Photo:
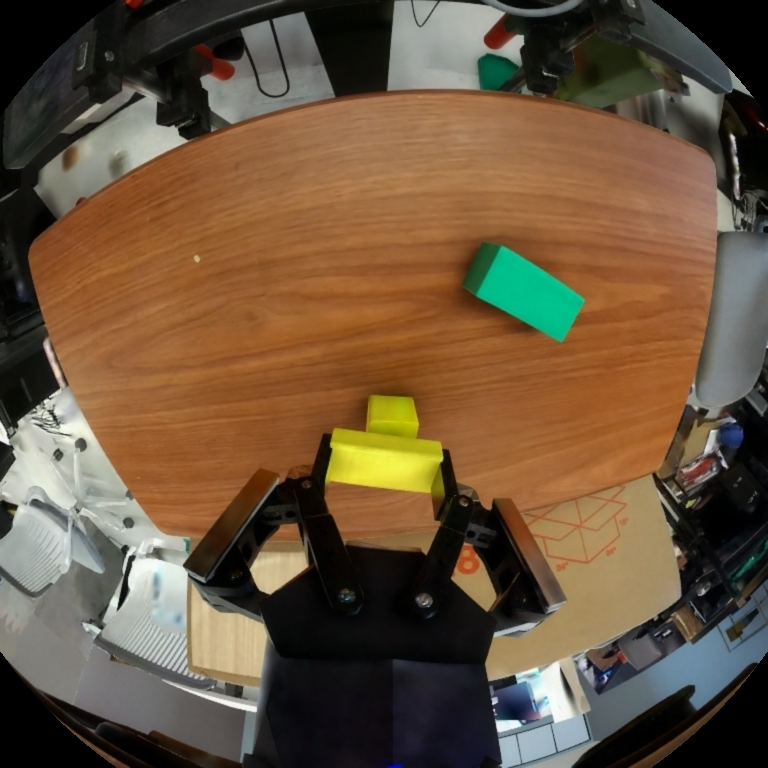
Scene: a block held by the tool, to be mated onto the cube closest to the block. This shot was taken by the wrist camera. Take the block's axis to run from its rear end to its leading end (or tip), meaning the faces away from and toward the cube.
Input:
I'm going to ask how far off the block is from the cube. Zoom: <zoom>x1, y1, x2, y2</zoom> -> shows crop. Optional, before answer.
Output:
<zoom>260, 350, 440, 530</zoom>
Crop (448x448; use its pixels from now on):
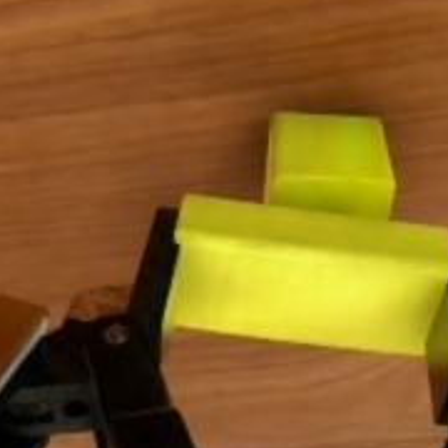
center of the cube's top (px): [328, 229]
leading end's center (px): [309, 257]
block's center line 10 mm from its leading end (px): [307, 286]
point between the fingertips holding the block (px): [309, 246]
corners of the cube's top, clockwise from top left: [269, 175], [397, 181], [380, 276], [263, 272]
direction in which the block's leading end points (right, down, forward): [0.03, -0.48, 0.88]
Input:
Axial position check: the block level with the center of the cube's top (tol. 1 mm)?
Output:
no
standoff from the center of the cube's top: 7 mm
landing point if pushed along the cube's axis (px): [308, 237]
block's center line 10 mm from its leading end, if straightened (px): [310, 285]
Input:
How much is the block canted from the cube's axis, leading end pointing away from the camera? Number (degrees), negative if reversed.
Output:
-1
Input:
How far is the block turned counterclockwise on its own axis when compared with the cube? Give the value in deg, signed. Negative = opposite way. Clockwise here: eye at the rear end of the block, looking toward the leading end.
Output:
-4
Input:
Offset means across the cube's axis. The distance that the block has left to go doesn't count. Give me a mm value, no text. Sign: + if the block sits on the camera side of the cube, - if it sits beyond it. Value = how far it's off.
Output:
-2
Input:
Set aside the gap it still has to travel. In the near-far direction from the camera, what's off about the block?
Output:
It's too far from the camera.
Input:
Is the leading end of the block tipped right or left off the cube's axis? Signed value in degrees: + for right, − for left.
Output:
4
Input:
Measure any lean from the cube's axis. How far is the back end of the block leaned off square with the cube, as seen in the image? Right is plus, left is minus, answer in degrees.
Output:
-4°
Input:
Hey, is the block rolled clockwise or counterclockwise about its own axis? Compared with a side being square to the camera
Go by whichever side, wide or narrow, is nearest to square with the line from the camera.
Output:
clockwise
